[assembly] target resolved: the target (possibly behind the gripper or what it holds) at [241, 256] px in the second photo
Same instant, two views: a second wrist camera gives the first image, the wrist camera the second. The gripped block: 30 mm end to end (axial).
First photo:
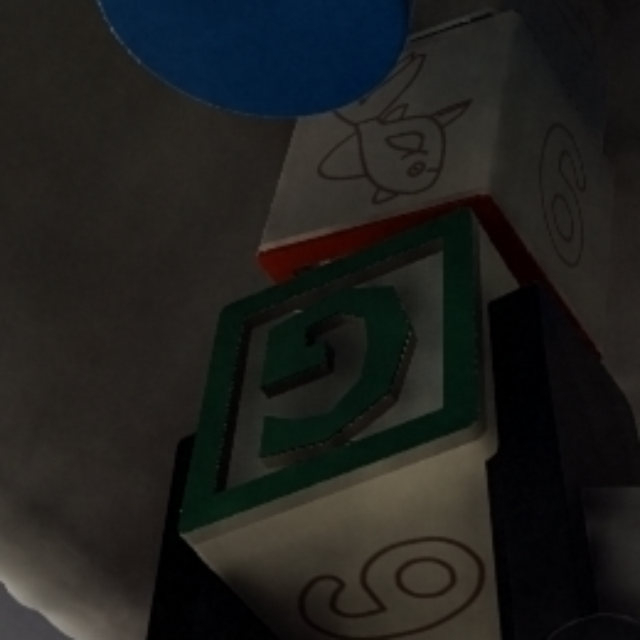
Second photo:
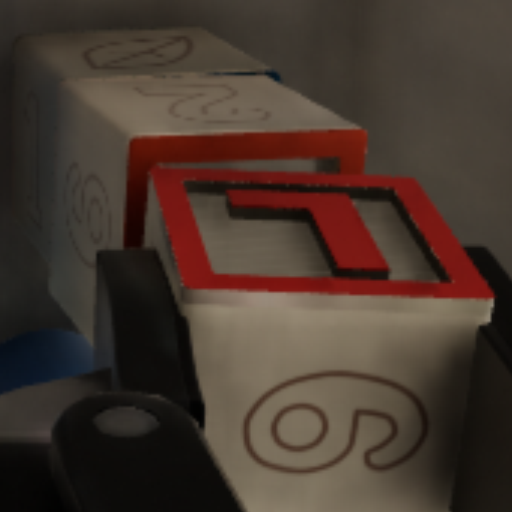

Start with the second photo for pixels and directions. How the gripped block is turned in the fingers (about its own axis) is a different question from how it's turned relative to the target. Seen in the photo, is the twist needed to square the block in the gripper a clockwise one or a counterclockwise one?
It's a counterclockwise twist.
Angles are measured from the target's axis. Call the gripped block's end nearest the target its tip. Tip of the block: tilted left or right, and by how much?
Right by 13°
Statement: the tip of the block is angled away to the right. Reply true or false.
true
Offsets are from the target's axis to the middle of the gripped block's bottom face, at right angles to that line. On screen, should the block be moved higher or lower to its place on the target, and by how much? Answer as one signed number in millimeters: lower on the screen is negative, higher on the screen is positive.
+2 mm
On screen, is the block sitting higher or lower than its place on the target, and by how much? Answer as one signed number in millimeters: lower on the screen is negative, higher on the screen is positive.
-2 mm
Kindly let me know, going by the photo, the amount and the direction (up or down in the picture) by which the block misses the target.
Down, 2 mm
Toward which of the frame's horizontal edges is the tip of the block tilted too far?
Toward the top edge
